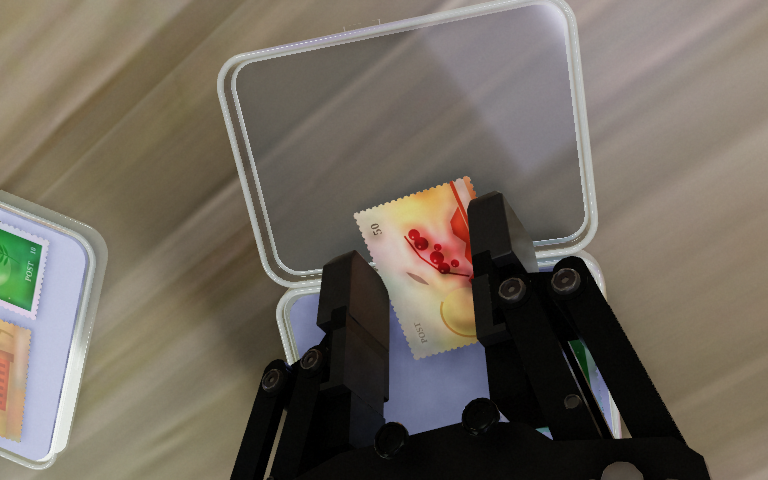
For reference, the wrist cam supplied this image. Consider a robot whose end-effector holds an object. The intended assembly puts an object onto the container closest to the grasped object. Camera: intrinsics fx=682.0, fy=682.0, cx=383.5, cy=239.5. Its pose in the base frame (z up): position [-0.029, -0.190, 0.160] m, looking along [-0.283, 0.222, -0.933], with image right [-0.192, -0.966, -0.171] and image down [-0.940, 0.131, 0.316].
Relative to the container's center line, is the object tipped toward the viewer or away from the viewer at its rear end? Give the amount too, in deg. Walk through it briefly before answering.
Leading end at x=441, y=270
10 mm back along its center line: x=433, y=288
If it were straight, that would be at x=437, y=286
The difference has a component of 2.9 px away from the viewer
At about 4.12 px/mm, that's 2.9 / 4.12 = 0.7 mm
Its rear end leans asin(0.7 / 10) = 4° that way, so its leading end points toward the viewer
Final answer: 4° away
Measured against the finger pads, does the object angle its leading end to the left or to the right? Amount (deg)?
Unclear from this view: somewhere between 7° left and 22° right. A closer look or another angle would help.
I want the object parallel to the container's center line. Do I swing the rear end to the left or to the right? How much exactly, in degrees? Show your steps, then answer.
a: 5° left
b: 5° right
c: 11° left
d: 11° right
Leading end at x=441, y=270
10 mm back along its center line: x=433, y=288
If it were straight, that would be at x=437, y=286
The difference has a component of 3.7 px to the left
At about 4.5 px/mm, that's 3.7 / 4.5 = 0.8 mm
Its rear end leans asin(0.8 / 10) = 5° that way, so its leading end points to the right
Final answer: b
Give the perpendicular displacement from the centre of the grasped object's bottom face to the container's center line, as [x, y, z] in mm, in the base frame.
[-0.7, 4.0, 0.0]
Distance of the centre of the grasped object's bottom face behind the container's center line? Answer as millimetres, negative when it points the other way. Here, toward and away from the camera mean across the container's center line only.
-2.4
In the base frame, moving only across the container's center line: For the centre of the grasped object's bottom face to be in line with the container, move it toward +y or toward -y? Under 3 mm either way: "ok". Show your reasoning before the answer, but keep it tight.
Move to the right ≈ -3.4 mm, along [-0.42, -0.91, 0.00]
Move away from the viewer ≈ 2.4 mm, along [-0.91, 0.42, 0.00]
y: -3.4 × -0.91 + 2.4 × 0.42 = 4.1 mm
Final answer: +y
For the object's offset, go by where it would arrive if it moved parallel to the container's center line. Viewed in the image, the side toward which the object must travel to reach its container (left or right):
Left
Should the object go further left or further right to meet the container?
left
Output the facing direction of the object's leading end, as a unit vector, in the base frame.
[0.03, -0.10, -0.99]
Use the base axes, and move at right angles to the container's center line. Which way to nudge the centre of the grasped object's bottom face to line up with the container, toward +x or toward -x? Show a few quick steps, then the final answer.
Move to the right ≈ -3.4 mm, along [-0.42, -0.91, 0.00]
Move away from the viewer ≈ 2.4 mm, along [-0.91, 0.42, 0.00]
x: -3.4 × -0.42 + 2.4 × -0.91 = -0.8 mm
Final answer: -x
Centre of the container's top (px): x=426, y=271
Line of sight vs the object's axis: 26°
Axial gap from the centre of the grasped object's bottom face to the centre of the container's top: 2.4 mm
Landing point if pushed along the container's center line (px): x=442, y=267
